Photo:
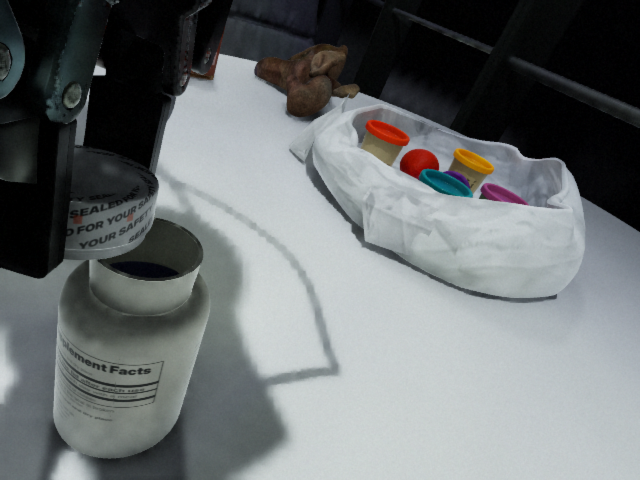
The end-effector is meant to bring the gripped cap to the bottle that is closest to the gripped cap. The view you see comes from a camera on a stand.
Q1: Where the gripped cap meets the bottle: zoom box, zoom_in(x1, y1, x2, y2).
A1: zoom_in(0, 100, 330, 430)
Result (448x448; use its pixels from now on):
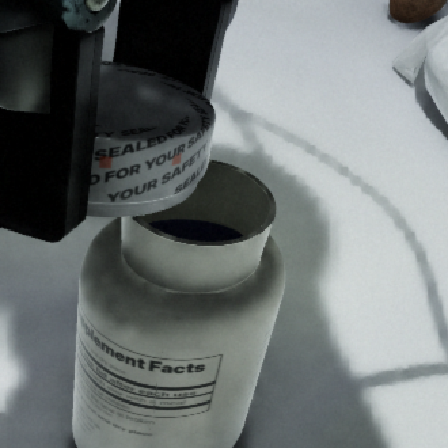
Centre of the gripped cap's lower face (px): (103,170)
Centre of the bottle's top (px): (203,197)
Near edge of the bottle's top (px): (202,245)
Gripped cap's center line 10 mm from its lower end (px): (106,127)
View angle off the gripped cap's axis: 61 degrees
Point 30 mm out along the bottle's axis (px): (225,79)
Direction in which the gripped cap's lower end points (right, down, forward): [-0.32, 0.86, 0.41]
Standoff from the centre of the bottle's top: 3.7 mm
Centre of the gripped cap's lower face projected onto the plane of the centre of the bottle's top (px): (102,184)
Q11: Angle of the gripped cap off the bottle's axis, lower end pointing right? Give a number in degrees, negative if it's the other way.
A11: 0
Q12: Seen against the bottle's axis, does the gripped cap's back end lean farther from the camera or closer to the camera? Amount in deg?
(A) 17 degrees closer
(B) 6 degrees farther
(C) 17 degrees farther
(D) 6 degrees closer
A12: B
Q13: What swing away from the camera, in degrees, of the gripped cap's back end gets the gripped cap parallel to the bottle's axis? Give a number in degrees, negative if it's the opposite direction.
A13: -6
